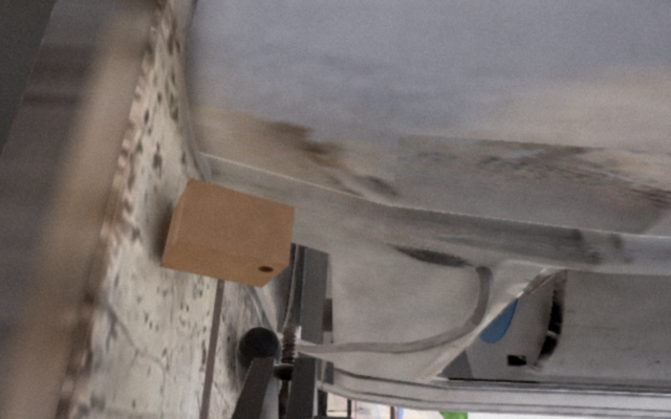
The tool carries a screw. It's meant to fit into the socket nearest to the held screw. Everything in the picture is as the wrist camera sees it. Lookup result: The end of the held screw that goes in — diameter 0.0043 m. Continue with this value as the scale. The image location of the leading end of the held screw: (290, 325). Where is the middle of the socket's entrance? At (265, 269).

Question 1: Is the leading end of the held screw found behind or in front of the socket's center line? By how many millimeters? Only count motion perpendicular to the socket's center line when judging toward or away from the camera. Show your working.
Leading end at (290, 325), socket at (265, 269)
Gap along the axis ≈ 18.8 mm
Pushed straight in, it lands at (294, 269)
Its miss has a component of 2.1 px toward the viewer
Scale that way ≈ 1.1 px/mm
Offset = 2.1 / 1.1 = 1.9 mm
Answer: In front, 1.9 mm
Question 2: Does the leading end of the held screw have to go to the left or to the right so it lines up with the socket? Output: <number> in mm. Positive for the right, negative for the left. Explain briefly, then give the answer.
Leading end at (290, 325), socket at (265, 269)
Gap along the axis ≈ 18.8 mm
Pushed straight in, it lands at (294, 269)
Its miss has a component of 29.1 px to the right
Scale that way ≈ 2.99 px/mm
Offset = 29.1 / 2.99 = 9.7 mm
Answer: -9.7
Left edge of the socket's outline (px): (257, 268)
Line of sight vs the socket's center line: 69 degrees
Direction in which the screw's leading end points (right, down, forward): [0.02, -0.80, 0.60]
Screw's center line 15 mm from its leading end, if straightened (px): (285, 373)
